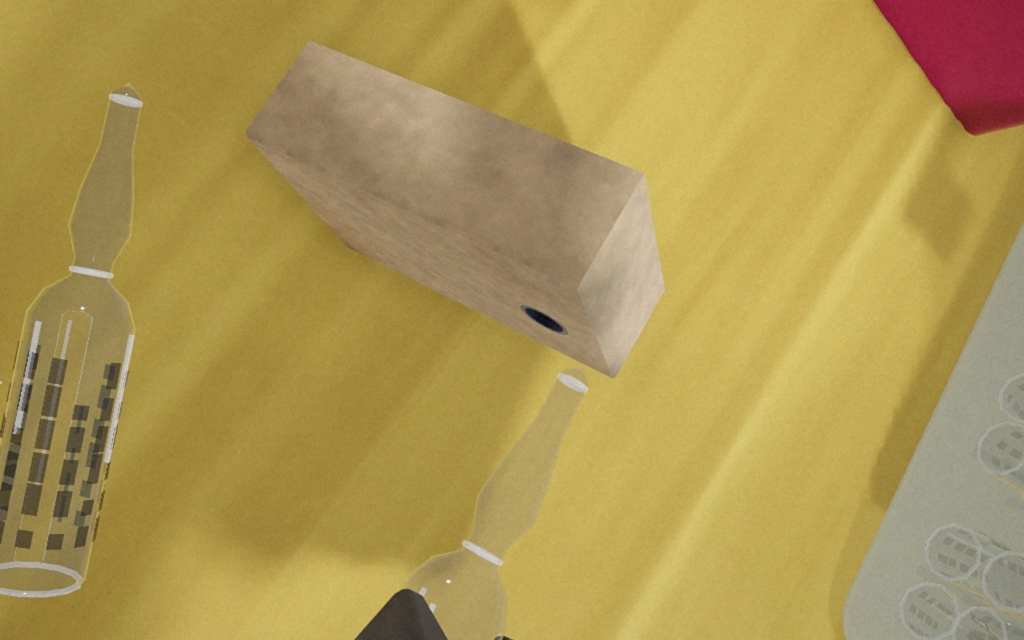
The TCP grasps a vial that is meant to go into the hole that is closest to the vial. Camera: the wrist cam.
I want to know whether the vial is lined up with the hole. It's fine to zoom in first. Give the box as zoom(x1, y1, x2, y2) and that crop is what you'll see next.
zoom(420, 220, 780, 580)
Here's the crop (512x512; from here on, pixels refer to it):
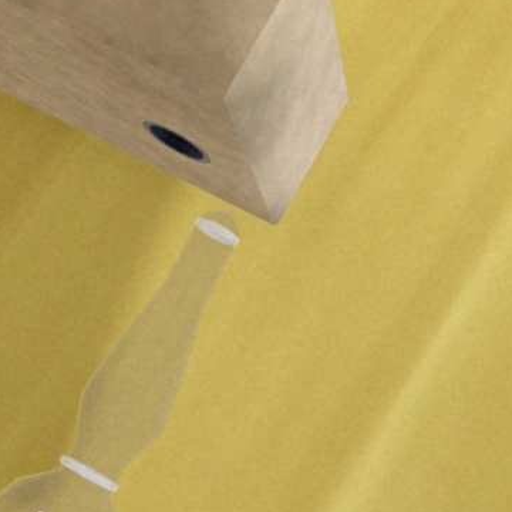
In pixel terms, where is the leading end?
(229, 207)
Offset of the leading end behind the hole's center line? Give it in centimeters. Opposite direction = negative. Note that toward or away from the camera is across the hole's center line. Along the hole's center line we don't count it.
-0.3
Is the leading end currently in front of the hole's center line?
yes
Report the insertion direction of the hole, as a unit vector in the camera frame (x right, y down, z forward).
[0.50, -0.84, 0.20]
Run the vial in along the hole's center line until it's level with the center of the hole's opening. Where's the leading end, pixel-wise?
(248, 175)
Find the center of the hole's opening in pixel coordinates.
(176, 142)
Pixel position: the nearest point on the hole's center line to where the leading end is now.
(158, 173)
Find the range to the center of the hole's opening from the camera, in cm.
14.6 cm
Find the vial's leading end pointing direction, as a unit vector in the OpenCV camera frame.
[0.47, -0.86, 0.20]
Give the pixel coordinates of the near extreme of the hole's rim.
(179, 135)
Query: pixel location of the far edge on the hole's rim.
(173, 148)
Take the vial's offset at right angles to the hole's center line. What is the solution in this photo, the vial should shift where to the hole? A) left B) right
A
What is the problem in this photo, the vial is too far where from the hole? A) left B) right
B
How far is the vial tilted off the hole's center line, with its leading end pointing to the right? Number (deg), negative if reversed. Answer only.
-2
